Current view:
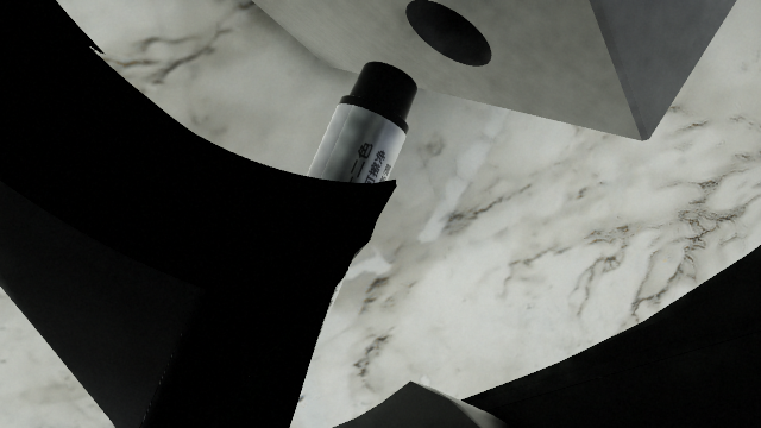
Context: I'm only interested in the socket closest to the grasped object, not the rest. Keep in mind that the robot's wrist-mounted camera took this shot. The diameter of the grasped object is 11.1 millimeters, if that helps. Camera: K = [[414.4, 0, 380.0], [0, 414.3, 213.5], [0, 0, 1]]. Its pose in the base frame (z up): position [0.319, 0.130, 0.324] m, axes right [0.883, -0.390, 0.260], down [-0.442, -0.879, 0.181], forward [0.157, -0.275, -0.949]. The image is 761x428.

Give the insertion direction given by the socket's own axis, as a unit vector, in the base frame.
[0.84, 0.55, 0.00]

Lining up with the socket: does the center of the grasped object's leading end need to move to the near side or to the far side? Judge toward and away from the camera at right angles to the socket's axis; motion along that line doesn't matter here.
near side

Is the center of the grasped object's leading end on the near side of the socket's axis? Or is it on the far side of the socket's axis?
far side

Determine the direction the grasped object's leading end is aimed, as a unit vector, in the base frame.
[0.76, 0.64, -0.12]

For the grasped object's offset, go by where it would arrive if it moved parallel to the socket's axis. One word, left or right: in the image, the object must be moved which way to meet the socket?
right

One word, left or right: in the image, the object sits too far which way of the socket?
left

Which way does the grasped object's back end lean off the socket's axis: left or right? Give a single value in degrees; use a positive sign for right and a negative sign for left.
8

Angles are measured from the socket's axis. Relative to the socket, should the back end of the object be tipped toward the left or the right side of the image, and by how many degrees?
Toward the left side, 8 degrees

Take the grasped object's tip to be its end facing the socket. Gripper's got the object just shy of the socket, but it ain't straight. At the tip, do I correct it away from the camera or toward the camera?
Toward

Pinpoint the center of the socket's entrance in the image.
(447, 35)

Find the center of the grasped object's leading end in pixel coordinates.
(391, 76)

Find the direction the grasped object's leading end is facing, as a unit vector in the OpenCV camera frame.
[0.39, -0.92, 0.06]

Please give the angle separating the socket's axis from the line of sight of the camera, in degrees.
67°

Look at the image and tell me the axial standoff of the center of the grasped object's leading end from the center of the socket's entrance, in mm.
6.3 mm

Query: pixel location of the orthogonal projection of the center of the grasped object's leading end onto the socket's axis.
(422, 76)

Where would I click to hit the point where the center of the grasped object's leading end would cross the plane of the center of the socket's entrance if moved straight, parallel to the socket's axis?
(413, 40)

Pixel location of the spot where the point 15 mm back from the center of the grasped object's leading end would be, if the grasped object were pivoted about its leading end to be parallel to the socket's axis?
(339, 161)
